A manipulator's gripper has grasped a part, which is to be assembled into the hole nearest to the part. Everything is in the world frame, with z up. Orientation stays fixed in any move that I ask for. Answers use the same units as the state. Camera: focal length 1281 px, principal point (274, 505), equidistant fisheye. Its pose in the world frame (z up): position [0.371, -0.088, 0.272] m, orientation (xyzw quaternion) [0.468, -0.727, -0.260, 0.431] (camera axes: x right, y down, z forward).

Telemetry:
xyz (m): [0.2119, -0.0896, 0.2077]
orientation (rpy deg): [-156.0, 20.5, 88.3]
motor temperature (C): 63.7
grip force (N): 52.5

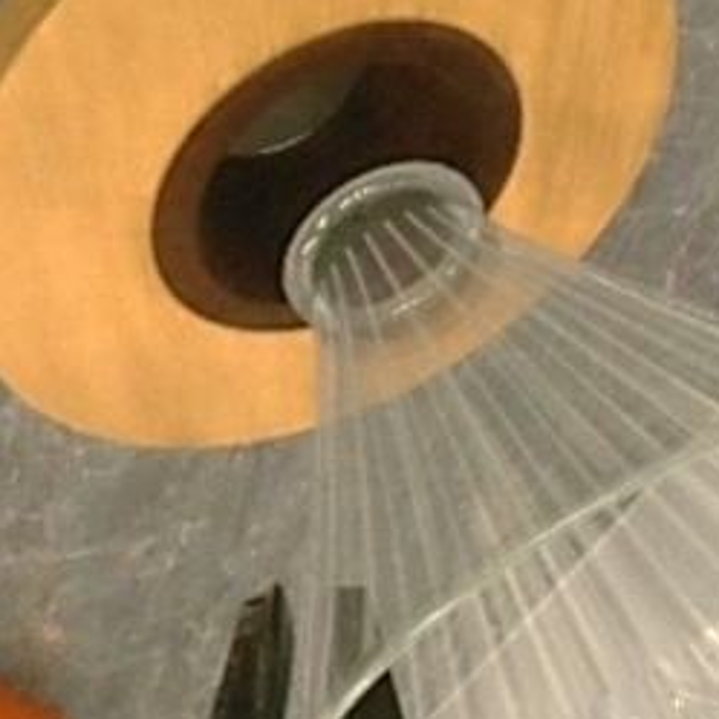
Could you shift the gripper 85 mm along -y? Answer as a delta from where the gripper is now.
[0.0000, -0.0850, 0.0000]
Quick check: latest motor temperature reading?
63.7 C
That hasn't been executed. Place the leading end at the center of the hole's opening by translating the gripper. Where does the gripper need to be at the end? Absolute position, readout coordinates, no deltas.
[0.2225, -0.0870, 0.2034]
